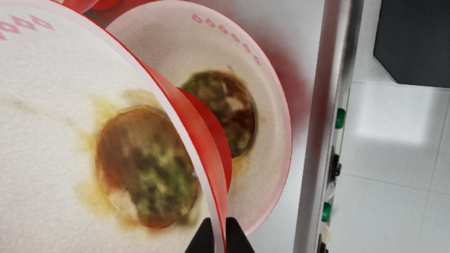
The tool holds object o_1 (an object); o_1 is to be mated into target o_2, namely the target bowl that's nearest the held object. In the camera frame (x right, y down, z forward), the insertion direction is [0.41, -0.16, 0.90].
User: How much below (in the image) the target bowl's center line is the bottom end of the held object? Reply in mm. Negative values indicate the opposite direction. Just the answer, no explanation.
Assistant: 15.8
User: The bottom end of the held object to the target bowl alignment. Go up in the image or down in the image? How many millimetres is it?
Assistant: up, 15.8 mm
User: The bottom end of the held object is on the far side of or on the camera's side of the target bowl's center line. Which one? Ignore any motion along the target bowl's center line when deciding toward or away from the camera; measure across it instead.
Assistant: far side
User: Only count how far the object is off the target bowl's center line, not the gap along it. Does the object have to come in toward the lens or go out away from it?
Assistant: in
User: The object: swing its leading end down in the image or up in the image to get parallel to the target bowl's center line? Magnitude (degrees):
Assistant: down, 1.4°
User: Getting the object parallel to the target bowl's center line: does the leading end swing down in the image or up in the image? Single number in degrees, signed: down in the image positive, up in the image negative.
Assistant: 1.4
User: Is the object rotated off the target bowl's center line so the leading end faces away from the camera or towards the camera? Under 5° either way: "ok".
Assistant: ok
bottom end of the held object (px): (162, 158)
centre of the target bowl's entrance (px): (165, 133)
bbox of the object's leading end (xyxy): [104, 83, 232, 228]
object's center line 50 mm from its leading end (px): (111, 183)
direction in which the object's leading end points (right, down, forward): [0.39, -0.18, 0.90]
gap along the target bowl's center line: 5.6 mm
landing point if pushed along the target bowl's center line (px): (167, 156)
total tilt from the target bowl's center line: 1.7°
